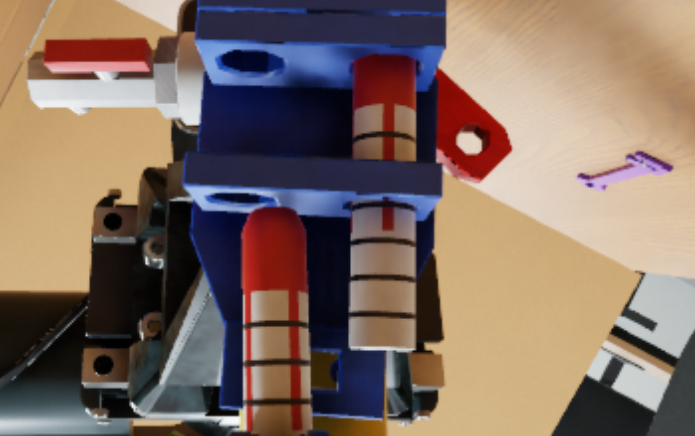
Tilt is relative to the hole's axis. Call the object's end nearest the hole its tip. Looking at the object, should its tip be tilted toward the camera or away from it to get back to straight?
toward
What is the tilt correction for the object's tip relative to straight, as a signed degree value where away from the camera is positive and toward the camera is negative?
-5°
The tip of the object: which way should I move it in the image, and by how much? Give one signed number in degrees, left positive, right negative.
-4°
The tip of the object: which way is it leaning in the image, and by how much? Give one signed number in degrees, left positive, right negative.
4°
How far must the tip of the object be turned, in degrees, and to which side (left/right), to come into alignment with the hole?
4 degrees, right
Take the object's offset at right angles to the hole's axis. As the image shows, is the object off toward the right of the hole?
Yes
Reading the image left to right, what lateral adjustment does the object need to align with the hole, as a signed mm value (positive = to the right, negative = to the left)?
-4.6 mm
